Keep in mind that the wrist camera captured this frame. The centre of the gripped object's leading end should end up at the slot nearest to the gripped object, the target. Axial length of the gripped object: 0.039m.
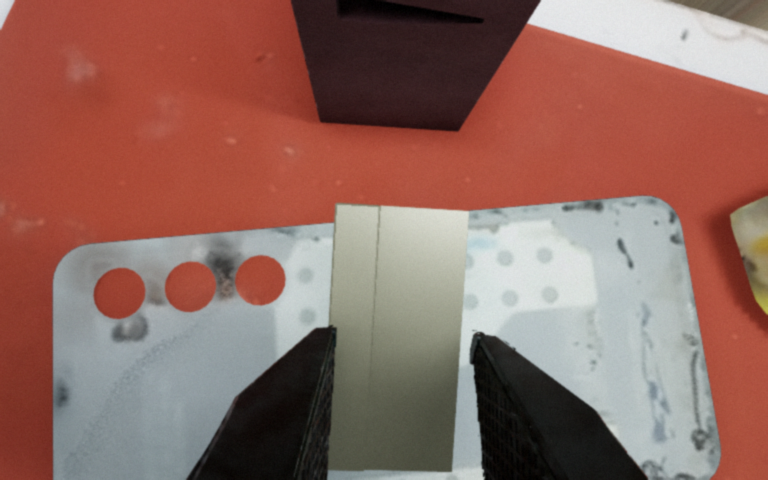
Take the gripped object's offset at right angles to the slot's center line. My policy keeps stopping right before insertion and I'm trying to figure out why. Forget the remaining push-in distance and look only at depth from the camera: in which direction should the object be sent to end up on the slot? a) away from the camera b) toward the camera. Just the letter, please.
a
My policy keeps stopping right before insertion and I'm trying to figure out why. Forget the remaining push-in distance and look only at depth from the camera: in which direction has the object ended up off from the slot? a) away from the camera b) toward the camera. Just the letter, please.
b
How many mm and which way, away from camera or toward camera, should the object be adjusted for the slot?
1.6 mm away from the camera.
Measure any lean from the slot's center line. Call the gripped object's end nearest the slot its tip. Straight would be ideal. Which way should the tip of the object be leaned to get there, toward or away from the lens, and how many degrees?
Away from the lens, 9°
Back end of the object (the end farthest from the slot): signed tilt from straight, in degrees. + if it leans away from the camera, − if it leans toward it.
9°
